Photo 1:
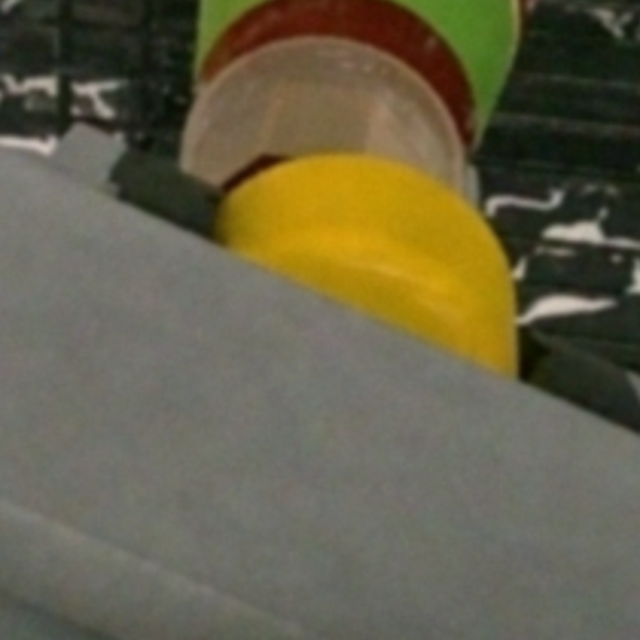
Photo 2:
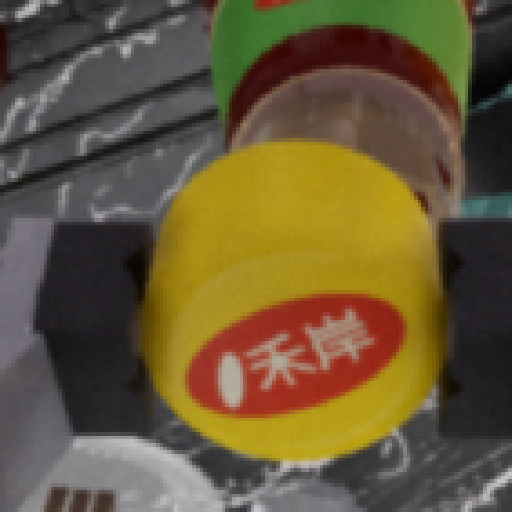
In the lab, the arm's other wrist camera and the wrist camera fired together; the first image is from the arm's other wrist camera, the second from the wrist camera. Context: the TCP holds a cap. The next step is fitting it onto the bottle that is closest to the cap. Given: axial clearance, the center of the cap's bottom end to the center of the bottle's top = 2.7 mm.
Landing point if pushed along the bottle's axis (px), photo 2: [297, 250]
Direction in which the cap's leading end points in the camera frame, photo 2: [0.08, -0.47, 0.88]
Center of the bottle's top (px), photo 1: [300, 257]
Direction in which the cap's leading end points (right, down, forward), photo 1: [0.10, -0.37, 0.93]
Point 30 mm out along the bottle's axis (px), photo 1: [250, 460]
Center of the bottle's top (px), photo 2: [347, 254]
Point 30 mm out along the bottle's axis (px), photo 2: [350, 428]
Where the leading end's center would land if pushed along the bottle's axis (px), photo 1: [351, 286]
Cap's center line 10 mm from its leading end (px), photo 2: [294, 316]
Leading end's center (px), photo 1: [349, 301]
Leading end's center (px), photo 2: [296, 263]

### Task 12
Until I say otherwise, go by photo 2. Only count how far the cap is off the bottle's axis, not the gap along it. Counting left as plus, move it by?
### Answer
-5.7 mm

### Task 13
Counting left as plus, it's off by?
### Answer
5.7 mm

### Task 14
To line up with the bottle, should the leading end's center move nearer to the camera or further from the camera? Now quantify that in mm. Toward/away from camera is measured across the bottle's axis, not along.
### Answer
0.5 mm further

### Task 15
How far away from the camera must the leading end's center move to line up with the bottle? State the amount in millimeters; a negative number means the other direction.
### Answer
+0.5
